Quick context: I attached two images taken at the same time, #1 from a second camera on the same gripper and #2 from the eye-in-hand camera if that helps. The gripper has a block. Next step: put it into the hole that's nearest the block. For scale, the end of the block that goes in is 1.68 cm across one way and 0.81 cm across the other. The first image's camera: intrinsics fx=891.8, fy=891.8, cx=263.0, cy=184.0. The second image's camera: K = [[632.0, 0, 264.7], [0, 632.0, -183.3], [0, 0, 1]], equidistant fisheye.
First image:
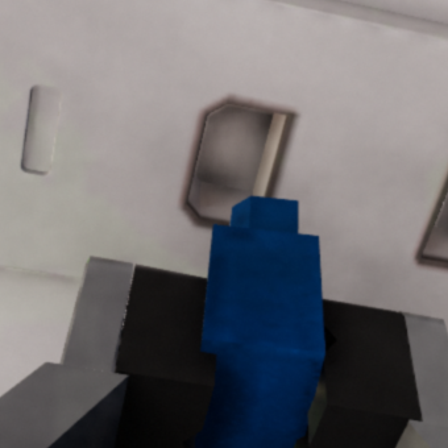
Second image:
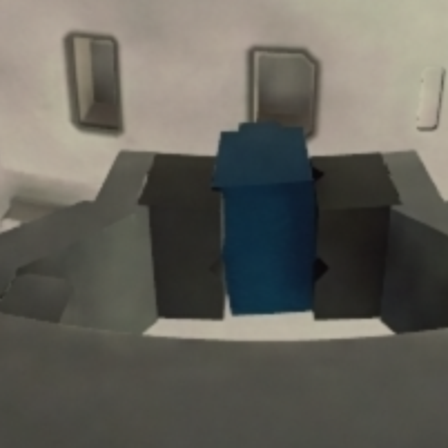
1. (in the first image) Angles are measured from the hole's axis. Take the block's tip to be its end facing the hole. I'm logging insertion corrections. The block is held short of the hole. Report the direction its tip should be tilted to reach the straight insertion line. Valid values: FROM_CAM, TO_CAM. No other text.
FROM_CAM
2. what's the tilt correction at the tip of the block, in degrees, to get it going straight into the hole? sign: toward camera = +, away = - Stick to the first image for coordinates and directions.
-6°
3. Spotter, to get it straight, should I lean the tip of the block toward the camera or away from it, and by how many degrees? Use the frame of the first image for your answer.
Away from the camera, 6°
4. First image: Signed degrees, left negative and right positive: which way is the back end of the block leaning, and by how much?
-5°
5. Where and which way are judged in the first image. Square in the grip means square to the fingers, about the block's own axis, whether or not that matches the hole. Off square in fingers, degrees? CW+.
-5°
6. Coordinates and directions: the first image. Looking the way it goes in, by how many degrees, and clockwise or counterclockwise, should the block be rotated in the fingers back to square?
It should be rotated 5° clockwise back to square.
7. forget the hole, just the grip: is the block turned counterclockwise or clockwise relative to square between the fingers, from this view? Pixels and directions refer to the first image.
counterclockwise
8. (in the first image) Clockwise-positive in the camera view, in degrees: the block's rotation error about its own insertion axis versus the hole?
-6°
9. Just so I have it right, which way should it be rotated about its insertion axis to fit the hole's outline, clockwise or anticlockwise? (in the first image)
Clockwise
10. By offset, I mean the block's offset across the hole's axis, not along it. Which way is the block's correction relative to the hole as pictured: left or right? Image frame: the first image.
Left
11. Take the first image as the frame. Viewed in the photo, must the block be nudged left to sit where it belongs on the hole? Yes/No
Yes
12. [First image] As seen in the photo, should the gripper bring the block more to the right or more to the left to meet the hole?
It should bring it more to the left.
